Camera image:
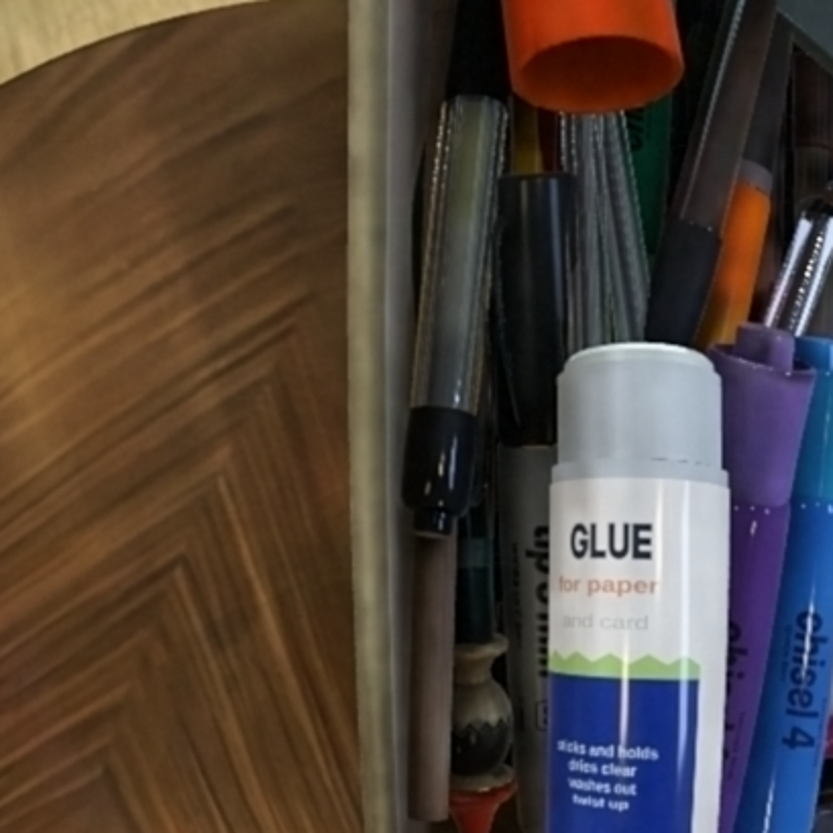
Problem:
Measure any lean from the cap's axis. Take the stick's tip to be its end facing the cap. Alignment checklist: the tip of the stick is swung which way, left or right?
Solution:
right

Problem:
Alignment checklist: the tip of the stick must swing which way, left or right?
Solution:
left

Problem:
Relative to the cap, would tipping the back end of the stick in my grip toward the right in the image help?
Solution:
Yes
